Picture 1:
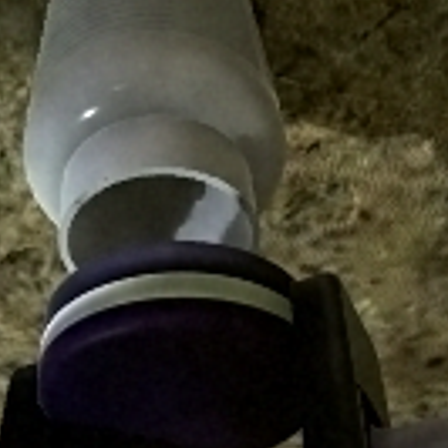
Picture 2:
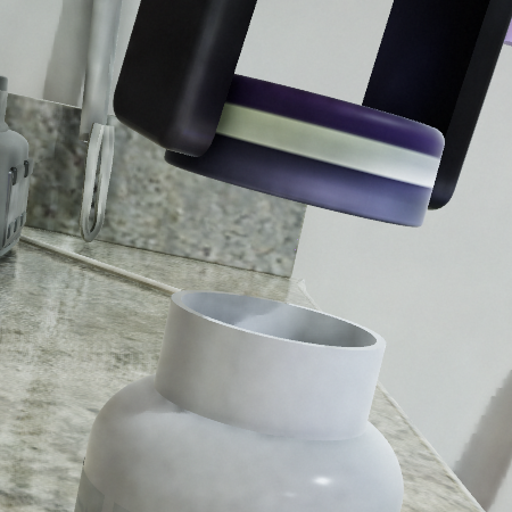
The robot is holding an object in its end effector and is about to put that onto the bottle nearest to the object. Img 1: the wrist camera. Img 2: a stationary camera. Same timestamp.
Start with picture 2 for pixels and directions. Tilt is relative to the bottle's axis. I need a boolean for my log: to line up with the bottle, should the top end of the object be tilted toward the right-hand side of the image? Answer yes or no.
no

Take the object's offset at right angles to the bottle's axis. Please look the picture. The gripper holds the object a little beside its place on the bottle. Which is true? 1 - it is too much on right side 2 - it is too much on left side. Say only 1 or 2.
2

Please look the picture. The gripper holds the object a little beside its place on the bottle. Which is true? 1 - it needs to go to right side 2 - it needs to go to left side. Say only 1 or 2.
1
